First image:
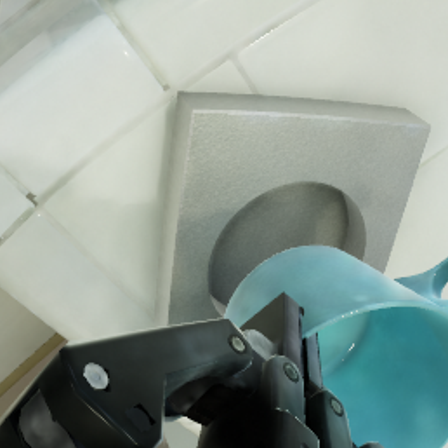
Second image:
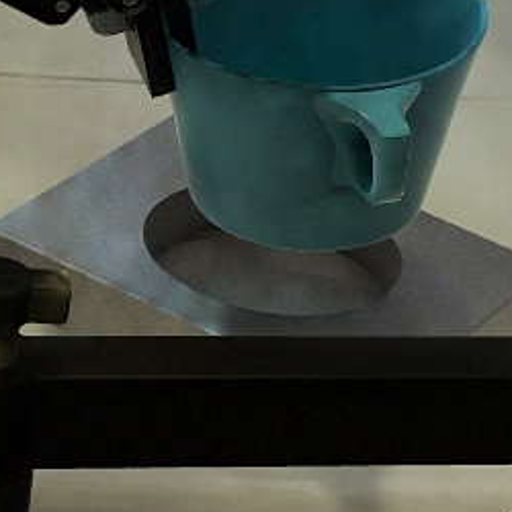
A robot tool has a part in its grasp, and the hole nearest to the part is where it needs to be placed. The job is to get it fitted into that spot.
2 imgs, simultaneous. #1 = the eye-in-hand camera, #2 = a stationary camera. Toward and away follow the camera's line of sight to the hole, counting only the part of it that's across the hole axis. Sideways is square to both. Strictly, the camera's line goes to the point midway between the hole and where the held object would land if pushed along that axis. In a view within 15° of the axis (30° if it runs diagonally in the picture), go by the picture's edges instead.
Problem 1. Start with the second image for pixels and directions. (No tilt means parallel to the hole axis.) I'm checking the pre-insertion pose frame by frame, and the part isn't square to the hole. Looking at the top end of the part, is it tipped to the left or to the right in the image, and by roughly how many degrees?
To the left, about 5°

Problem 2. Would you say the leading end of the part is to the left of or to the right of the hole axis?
Right

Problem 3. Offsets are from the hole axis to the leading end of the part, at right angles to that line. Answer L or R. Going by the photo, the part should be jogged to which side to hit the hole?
L

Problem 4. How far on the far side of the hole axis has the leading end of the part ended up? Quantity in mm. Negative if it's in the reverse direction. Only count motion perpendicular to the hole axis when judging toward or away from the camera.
-9.4

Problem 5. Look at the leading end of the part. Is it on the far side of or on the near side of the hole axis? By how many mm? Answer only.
Near side, 9.4 mm

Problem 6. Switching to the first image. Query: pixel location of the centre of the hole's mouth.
(290, 263)

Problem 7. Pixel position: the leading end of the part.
(298, 316)

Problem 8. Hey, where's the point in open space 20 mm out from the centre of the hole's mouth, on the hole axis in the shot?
(309, 288)

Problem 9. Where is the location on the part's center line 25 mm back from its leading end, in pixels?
(321, 351)

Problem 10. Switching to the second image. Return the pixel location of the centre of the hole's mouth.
(273, 245)

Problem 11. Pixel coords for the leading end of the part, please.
(305, 196)

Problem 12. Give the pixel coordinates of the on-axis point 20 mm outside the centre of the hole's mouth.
(281, 188)

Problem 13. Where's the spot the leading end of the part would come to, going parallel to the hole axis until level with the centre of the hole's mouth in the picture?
(295, 265)

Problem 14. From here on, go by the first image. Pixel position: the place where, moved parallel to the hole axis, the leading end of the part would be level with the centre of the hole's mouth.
(276, 284)

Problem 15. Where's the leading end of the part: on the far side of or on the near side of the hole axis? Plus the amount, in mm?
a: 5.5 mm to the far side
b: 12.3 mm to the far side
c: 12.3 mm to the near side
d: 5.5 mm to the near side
a
